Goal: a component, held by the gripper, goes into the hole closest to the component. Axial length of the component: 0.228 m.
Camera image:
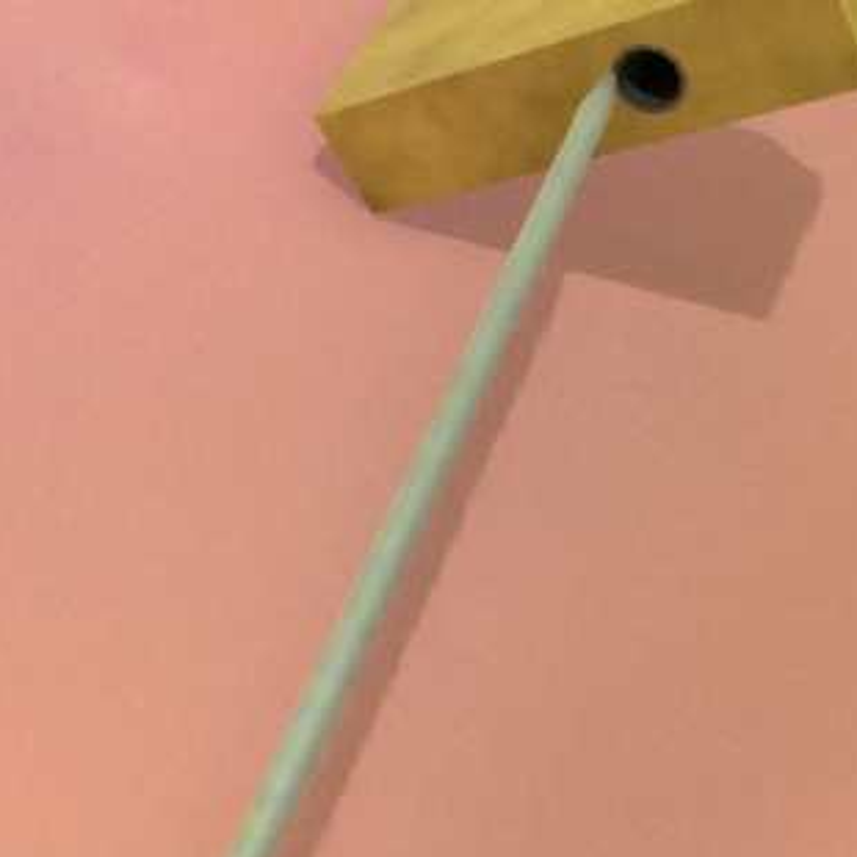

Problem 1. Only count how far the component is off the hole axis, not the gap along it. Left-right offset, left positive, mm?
5 mm
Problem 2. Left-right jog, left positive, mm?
-5 mm
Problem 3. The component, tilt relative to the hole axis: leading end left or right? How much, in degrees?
left, 3°
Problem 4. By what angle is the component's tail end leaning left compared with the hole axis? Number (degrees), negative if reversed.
-3
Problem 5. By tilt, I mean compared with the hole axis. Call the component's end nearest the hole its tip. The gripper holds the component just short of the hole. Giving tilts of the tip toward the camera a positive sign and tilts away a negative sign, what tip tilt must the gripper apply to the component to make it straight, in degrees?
+2°
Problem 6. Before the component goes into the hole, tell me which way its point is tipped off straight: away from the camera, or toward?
Away
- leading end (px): [610, 78]
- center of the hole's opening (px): [648, 79]
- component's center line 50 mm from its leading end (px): [497, 320]
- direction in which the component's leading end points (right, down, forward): [0.36, -0.75, 0.56]
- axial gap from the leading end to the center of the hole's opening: 4 mm
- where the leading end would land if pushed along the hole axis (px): [619, 62]
